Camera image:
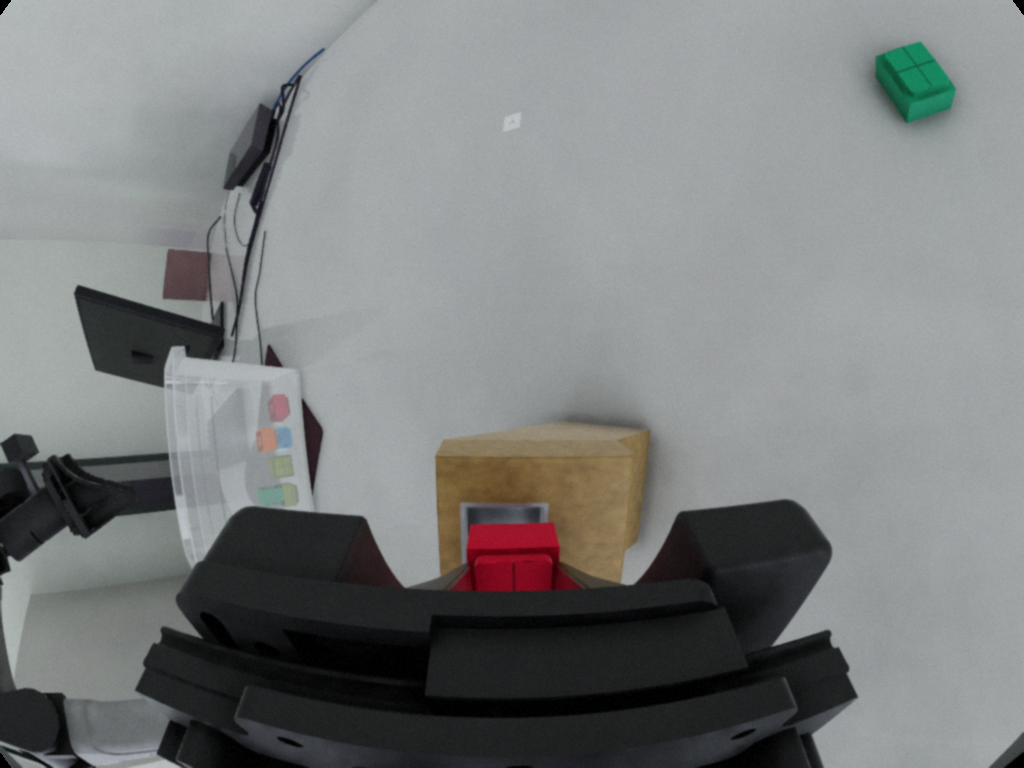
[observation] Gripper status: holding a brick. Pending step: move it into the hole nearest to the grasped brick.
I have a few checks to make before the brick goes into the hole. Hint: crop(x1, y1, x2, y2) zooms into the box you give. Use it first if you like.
crop(420, 450, 600, 630)
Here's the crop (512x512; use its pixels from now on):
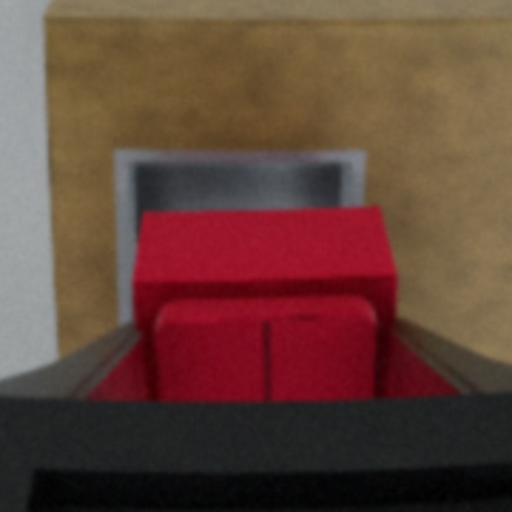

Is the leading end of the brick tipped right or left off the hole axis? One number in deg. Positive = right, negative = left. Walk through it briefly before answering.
Leading end at (263, 309)
20 mm back along its center line: (267, 390)
If it were straight, that would be at (269, 387)
The difference has a component of 1.8 px left
At about 8.1 px/mm, that's 1.8 / 8.1 = 0.2 mm
Its back end leans asin(0.2 / 20) = 1° that way, so its leading end points right
Answer: 1

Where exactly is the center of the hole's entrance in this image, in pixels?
(239, 261)

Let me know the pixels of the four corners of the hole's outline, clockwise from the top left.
(127, 161), (352, 162), (344, 351), (132, 351)

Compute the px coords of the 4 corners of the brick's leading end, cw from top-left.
(142, 211), (380, 205), (376, 397), (154, 403)

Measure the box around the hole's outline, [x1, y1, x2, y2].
[127, 161, 352, 351]

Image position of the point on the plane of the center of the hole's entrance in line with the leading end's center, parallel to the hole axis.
(260, 260)
